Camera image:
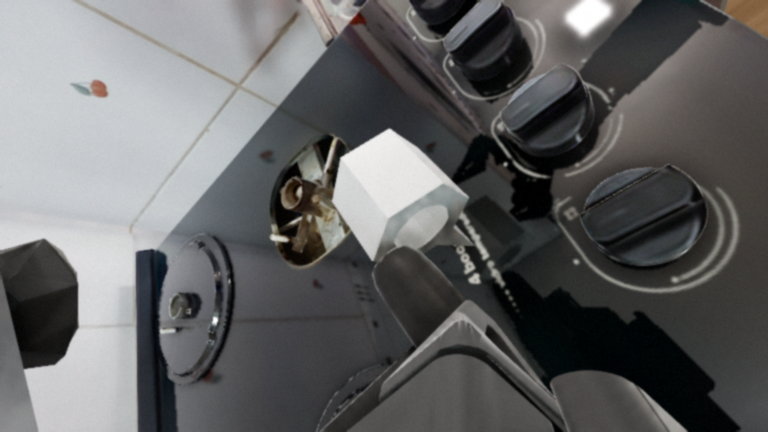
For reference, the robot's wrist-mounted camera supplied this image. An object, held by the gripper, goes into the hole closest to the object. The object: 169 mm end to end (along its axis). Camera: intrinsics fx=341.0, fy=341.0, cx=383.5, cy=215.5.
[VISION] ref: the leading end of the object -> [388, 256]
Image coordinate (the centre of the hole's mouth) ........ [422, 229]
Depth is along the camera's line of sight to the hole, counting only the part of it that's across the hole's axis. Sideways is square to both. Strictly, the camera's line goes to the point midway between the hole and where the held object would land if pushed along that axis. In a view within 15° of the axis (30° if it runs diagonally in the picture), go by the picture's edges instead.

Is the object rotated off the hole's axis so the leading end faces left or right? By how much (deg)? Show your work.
Leading end at [388, 256]
20 mm back along its center line: [417, 293]
If it were straight, that would be at [414, 293]
The difference has a component of 1.3 px right
At about 2.48 px/mm, that's 1.3 / 2.48 = 0.5 mm
Its rear end leans asin(0.5 / 20) = 1° that way, so its leading end points left
Final answer: left, 1°
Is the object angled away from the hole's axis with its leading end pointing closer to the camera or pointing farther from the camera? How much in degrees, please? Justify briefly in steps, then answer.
If it were straight, the object would be seen about 63° from end-on
It's seen about 73° from end-on
Its rear end leans 73 - 63 = 10° farther from the camera, so its leading end points closer to the camera
Final answer: closer, 10°
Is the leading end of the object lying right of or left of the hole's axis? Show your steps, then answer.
Leading end at [388, 256], hole at [422, 229]
Gap along the axis ≈ 3.9 mm
Pushed straight in, it lands at [384, 250]
Its miss has a component of 43.1 px left
Scale that way ≈ 2.25 px/mm
Offset = 43.1 / 2.25 = 19.2 mm
Final answer: left
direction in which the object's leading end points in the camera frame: [-0.59, -0.71, 0.38]
